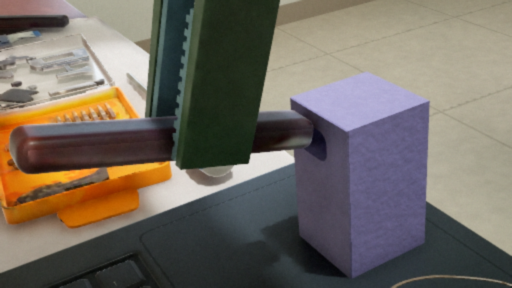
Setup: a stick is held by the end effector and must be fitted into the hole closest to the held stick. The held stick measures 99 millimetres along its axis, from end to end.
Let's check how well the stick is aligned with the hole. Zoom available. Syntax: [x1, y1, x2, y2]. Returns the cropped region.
[230, 40, 370, 180]
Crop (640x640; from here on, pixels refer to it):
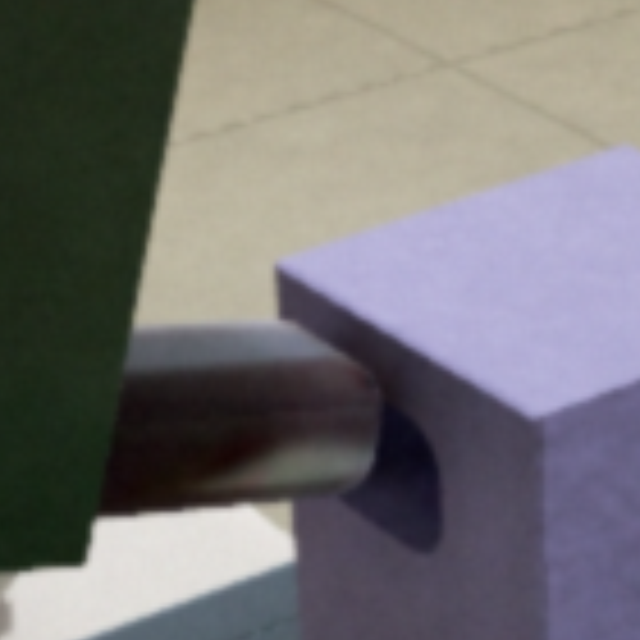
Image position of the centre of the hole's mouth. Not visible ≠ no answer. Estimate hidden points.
(377, 462)
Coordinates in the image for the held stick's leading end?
(339, 403)
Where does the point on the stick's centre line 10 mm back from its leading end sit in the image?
(231, 411)
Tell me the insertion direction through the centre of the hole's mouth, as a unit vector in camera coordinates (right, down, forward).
[0.86, -0.31, 0.41]
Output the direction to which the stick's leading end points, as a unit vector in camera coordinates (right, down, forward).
[0.85, -0.07, 0.52]
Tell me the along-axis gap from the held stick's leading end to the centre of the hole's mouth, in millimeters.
2.0
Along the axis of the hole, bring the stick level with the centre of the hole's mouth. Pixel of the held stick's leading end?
(361, 395)
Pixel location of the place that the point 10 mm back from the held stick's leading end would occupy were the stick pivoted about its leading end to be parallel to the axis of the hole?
(229, 443)
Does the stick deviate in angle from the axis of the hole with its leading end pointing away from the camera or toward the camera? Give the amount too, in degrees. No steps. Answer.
8° away
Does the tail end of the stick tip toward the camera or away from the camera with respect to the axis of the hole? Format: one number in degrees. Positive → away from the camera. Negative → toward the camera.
-8
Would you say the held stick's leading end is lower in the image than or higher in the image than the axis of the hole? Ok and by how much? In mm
5.2 mm higher
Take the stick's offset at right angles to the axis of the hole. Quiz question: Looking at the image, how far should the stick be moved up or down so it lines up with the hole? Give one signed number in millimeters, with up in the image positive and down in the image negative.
-5.2 mm
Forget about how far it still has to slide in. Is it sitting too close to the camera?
Yes
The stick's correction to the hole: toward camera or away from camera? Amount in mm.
Away from camera, 1.3 mm.
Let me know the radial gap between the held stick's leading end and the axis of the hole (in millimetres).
5.4
